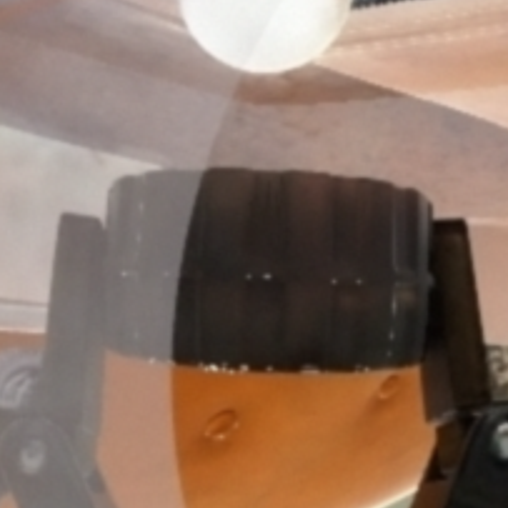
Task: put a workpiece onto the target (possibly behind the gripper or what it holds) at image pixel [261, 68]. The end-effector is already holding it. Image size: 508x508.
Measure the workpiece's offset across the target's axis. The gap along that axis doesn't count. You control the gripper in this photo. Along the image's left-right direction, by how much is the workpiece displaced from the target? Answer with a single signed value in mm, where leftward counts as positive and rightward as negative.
-2.6 mm
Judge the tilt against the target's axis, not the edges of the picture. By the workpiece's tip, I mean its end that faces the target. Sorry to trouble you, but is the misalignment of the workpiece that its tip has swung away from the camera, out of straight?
Yes
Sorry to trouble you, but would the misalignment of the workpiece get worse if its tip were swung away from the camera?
Yes
